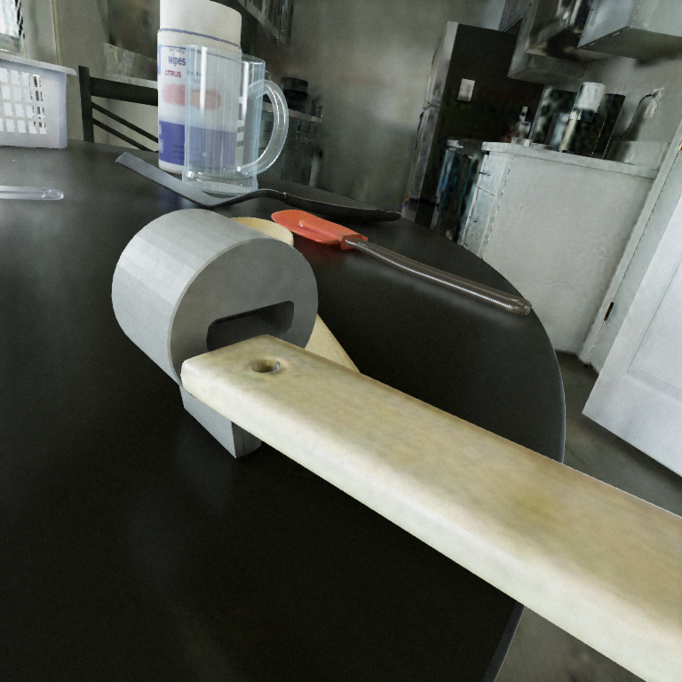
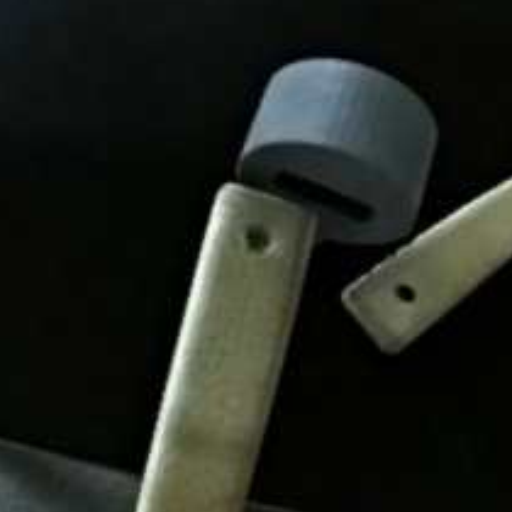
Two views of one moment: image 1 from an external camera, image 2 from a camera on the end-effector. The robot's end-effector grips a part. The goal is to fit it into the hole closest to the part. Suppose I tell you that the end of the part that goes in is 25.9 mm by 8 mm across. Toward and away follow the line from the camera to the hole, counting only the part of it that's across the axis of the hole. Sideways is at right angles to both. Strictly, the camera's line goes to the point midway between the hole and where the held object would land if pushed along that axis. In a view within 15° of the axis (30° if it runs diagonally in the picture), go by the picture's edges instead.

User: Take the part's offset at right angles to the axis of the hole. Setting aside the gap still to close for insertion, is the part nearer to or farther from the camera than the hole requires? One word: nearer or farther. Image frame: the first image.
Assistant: nearer

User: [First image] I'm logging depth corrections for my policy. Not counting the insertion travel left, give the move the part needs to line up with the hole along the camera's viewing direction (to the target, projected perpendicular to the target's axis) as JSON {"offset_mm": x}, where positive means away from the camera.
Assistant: {"offset_mm": 8.1}

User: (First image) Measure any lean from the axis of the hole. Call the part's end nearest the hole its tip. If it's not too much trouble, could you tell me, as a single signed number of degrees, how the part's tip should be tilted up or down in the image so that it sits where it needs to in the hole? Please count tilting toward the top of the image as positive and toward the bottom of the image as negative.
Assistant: +5.6°

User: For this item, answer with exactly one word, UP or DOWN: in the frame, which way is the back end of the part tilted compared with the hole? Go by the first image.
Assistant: UP

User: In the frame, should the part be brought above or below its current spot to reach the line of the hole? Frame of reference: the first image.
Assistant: Above

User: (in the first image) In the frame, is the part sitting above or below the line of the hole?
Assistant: Below

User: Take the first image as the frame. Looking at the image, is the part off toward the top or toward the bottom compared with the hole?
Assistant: It's off toward the bottom of the image.
